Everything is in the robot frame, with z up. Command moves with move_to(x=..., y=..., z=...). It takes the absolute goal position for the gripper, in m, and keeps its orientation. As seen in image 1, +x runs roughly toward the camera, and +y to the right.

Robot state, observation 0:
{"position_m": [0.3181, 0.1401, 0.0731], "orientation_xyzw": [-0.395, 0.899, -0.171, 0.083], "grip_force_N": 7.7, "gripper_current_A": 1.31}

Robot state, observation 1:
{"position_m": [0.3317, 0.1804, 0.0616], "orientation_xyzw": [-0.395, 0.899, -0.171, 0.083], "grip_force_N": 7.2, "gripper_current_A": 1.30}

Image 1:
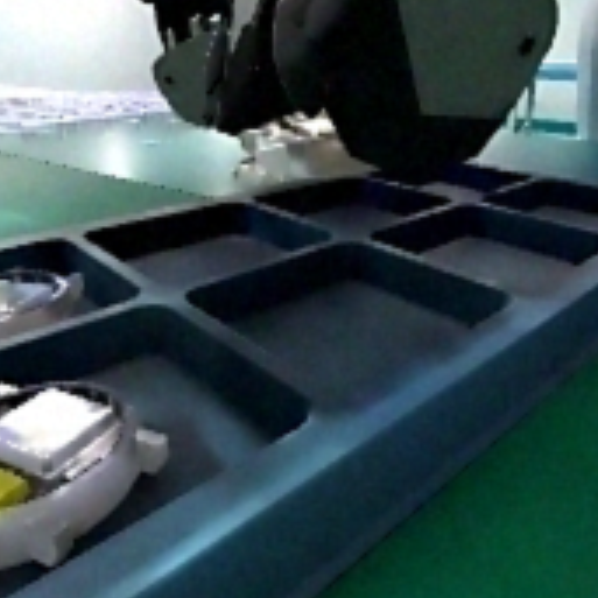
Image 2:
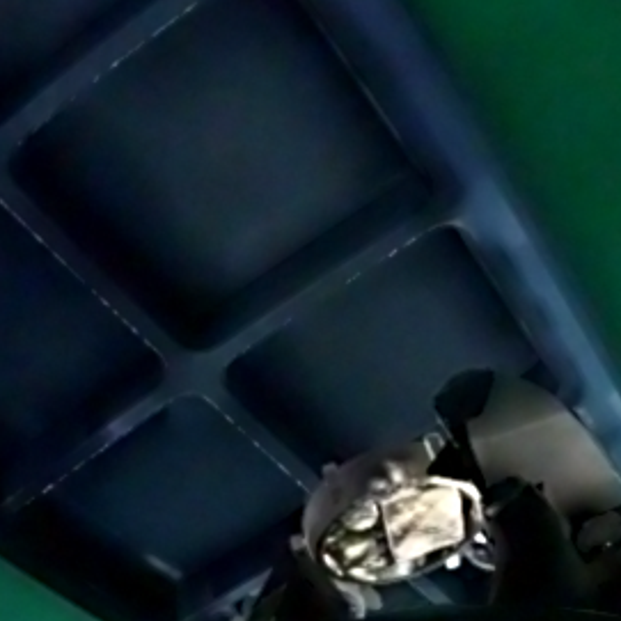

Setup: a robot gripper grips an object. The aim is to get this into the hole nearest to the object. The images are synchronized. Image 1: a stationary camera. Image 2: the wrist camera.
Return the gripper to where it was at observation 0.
move_to(x=0.3181, y=0.1401, z=0.0731)
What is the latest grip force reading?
7.2 N
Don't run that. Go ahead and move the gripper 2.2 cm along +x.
move_to(x=0.3537, y=0.1804, z=0.0616)
